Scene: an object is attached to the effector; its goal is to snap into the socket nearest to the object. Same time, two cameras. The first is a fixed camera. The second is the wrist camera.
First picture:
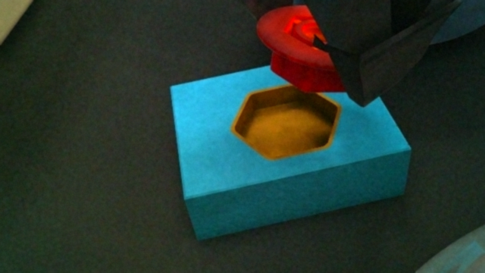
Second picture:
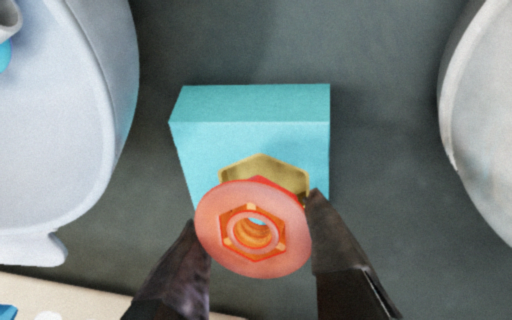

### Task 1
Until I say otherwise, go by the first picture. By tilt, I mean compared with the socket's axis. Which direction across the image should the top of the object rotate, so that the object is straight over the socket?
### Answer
Left
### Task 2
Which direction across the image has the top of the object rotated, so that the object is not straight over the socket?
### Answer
Right
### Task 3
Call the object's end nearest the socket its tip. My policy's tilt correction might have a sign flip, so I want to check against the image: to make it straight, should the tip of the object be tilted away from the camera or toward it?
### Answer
The tip should be tilted away from the camera.
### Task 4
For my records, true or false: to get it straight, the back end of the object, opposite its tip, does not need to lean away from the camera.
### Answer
True
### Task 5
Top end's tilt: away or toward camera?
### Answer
away
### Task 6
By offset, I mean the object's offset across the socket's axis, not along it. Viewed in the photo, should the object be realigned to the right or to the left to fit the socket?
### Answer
Left
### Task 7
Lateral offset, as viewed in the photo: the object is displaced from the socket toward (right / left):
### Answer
Right
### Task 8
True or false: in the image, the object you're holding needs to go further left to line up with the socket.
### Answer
True
